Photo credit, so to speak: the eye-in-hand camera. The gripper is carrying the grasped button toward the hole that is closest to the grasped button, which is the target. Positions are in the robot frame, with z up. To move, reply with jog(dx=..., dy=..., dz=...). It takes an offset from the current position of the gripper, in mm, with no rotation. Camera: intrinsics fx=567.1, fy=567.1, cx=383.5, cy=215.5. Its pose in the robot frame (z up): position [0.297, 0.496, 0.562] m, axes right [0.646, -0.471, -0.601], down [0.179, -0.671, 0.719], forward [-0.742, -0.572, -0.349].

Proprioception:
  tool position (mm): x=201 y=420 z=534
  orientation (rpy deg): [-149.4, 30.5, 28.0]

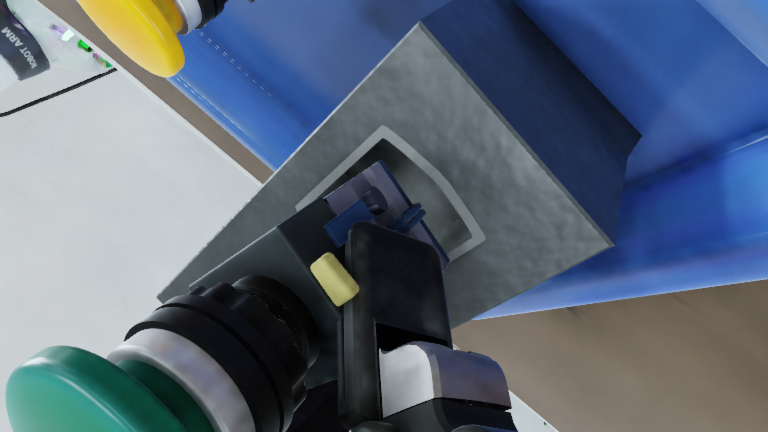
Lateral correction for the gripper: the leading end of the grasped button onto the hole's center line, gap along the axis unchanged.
jog(dx=-3, dy=-3, dz=3)

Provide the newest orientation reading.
[-149.4, 30.5, 28.0]
